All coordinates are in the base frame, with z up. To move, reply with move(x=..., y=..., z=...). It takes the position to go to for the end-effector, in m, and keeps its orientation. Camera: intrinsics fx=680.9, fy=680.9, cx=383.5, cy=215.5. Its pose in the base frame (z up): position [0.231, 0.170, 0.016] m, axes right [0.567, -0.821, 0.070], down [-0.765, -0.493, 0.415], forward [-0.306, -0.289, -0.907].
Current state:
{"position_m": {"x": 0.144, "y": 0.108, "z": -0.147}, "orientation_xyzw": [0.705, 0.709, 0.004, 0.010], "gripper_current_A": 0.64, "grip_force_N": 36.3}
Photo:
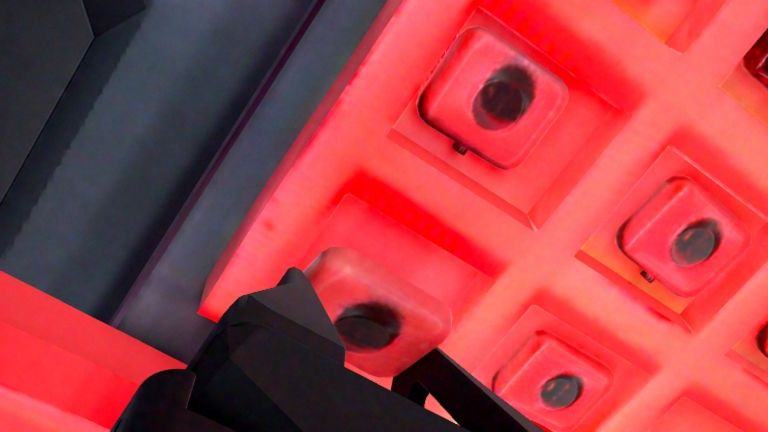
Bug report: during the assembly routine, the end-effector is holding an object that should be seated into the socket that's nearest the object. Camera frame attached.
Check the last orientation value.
[0.705, 0.709, 0.004, 0.010]
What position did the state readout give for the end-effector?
{"x": 0.144, "y": 0.108, "z": -0.147}
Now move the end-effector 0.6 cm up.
move(x=0.144, y=0.108, z=-0.141)
